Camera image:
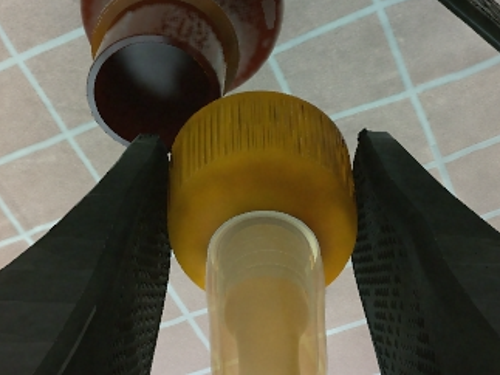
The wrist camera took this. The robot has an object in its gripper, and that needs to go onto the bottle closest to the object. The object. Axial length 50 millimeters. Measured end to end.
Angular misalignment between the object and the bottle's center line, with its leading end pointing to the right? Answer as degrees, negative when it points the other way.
-1
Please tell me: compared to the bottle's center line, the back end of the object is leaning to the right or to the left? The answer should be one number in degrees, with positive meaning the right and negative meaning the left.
+1
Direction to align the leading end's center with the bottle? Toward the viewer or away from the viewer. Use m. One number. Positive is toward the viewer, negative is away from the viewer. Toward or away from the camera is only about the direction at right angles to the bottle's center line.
+0.0096
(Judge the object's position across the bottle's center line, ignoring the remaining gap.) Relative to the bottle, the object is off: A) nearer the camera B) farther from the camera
B
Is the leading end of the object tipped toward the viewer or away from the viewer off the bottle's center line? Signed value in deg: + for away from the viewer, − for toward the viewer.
-1
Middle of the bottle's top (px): (153, 97)
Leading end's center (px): (259, 168)
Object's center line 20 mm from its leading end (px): (261, 244)
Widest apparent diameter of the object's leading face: 179 px
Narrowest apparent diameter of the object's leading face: 148 px
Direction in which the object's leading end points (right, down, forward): [0.01, -0.46, 0.89]
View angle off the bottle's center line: 29°
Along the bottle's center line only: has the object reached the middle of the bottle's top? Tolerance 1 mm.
No
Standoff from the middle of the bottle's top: 0.0039 m
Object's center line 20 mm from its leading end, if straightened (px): (260, 241)
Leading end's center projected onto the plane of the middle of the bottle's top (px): (259, 156)
